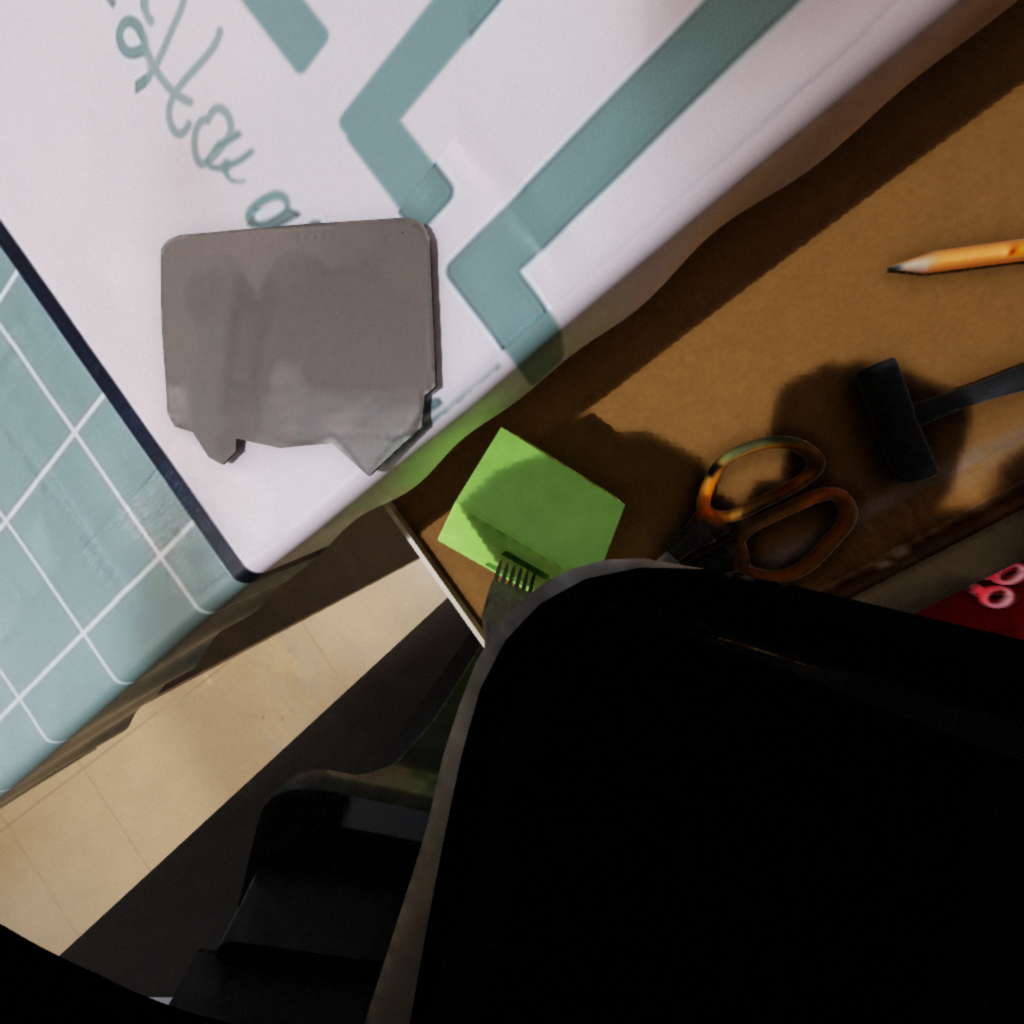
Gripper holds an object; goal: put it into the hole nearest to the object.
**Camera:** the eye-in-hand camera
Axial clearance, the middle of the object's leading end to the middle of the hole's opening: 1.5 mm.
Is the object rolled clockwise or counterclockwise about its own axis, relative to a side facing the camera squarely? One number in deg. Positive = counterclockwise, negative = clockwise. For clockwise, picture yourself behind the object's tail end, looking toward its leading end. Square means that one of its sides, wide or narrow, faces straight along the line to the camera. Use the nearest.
-21.4
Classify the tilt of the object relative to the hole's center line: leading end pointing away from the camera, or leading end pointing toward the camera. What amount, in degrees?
toward, 2.7°
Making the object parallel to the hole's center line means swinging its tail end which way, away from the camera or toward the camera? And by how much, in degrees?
toward, 2.7°
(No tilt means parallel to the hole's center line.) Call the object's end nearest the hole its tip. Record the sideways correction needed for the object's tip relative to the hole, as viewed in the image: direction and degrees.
Right, 11.2°
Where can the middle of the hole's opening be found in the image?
(526,565)
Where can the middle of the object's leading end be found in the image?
(518,566)
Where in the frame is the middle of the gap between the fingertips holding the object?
(491,663)
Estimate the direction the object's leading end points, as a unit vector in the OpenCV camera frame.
[0.25, -0.90, 0.36]
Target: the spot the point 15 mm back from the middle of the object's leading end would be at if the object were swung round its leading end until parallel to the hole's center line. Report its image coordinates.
(500,601)
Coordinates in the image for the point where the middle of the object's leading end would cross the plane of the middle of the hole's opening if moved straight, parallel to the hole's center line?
(519,562)
